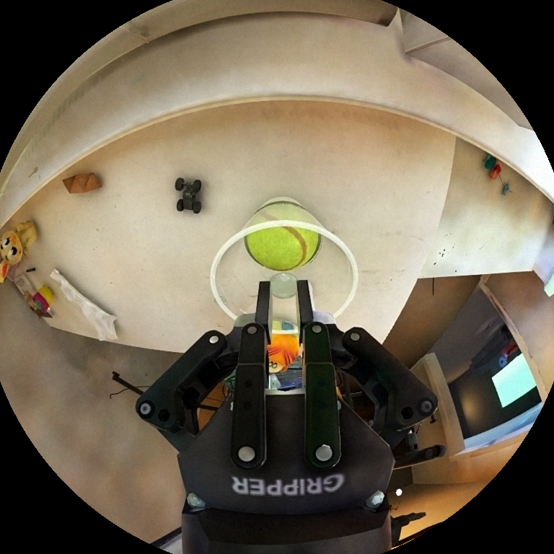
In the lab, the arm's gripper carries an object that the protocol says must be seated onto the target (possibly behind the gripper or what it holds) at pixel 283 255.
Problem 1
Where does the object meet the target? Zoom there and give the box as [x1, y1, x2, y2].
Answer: [220, 230, 320, 330]
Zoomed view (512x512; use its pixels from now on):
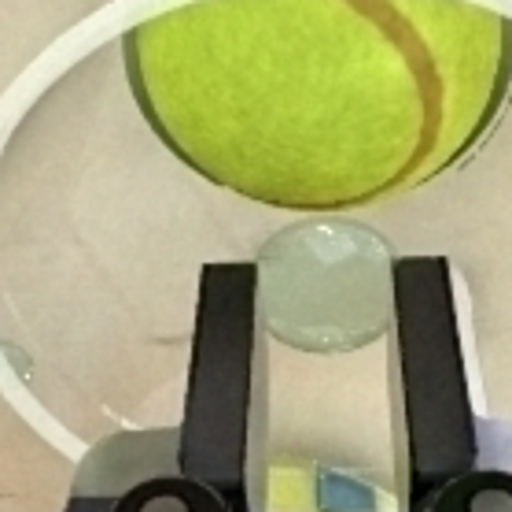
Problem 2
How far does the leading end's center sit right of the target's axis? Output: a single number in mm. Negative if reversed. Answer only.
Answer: -0.3
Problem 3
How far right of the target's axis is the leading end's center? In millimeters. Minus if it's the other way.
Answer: -0.3
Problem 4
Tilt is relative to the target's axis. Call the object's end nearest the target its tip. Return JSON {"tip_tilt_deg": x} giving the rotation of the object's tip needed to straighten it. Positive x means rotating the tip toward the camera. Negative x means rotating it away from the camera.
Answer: {"tip_tilt_deg": 5.7}
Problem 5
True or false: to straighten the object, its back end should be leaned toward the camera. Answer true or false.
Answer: false
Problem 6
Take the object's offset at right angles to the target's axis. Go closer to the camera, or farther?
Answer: Closer.
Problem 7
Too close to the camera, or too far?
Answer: Too far.
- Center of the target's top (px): x=323, y=131
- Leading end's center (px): x=327, y=273
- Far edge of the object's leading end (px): x=329, y=332
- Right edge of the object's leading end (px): x=403, y=270
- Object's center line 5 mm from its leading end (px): x=327, y=296
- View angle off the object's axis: 36.1°
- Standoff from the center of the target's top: 30.4 mm
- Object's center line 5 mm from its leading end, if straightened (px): x=328, y=299
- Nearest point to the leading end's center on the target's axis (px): x=328, y=264
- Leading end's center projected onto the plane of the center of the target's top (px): x=321, y=140
